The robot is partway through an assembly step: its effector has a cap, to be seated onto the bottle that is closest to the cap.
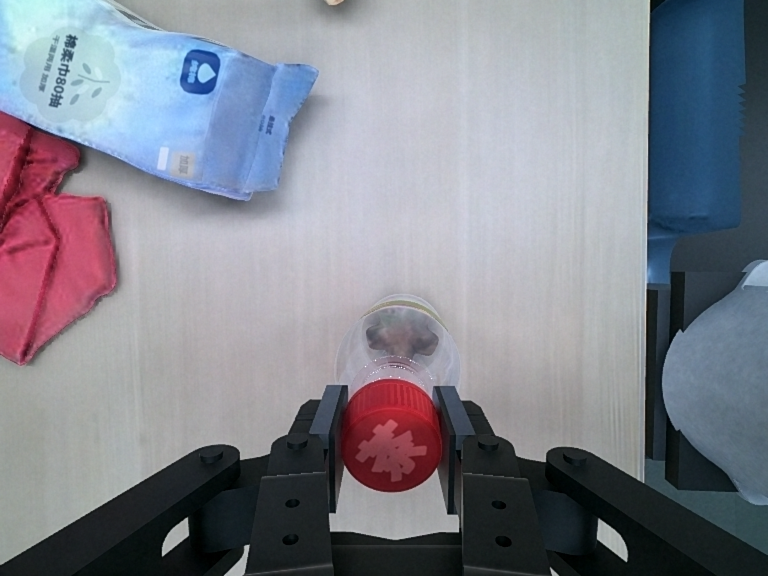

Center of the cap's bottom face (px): [390, 420]
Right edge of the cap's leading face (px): [437, 426]
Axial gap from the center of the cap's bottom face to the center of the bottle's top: 11.2 mm
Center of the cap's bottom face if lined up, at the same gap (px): [390, 423]
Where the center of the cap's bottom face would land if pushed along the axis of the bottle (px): [392, 410]
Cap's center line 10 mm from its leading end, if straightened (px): [388, 431]
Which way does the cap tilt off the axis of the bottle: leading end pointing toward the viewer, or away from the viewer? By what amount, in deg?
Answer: Toward, 13.2 degrees
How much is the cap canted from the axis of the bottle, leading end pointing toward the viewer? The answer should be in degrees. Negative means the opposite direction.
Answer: 13.2
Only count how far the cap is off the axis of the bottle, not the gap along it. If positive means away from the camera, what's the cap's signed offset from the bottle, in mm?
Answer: -0.8 mm
